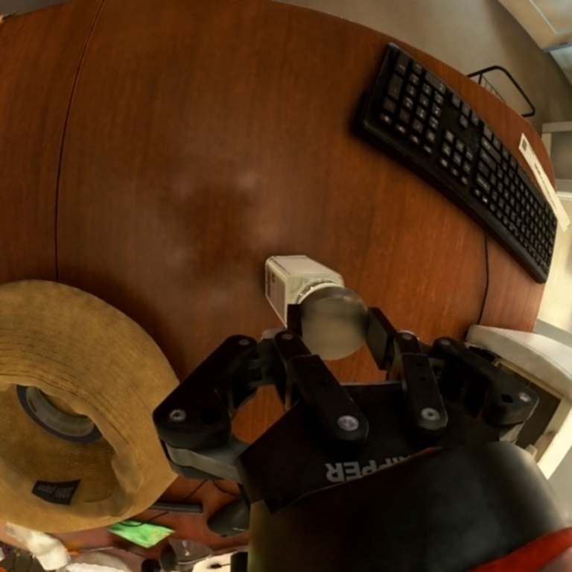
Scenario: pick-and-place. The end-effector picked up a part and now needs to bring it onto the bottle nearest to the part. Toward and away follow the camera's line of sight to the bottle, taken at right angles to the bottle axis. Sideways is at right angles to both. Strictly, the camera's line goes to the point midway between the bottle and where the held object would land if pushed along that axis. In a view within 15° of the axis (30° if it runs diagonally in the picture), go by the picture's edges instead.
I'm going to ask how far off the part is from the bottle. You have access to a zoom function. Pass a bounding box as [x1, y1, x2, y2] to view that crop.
[240, 240, 380, 380]
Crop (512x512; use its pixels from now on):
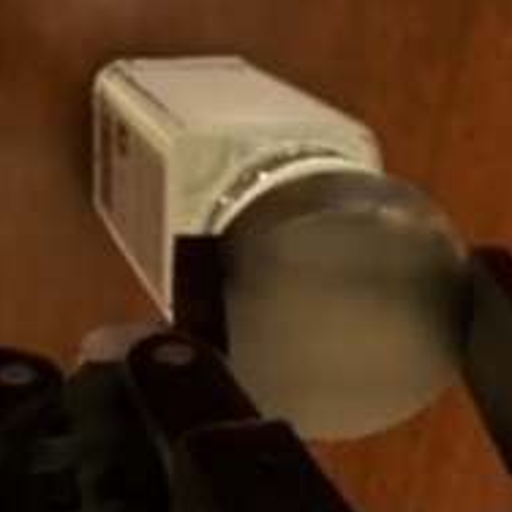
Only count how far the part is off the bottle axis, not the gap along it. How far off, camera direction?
0.9 mm too close to the camera.
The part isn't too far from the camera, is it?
No, it isn't.
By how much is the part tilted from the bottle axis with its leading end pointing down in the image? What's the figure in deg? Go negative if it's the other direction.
-14
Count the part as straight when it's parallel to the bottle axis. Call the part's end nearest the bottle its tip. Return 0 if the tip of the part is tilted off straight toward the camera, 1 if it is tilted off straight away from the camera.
1
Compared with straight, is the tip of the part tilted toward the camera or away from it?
The tip is tilted 6° away from the camera.
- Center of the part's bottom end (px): (332, 294)
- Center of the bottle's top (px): (326, 276)
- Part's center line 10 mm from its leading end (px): (342, 324)
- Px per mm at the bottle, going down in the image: 5.9
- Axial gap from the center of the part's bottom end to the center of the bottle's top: 6.8 mm
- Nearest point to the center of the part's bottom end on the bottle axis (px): (342, 291)
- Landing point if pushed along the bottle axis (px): (317, 279)
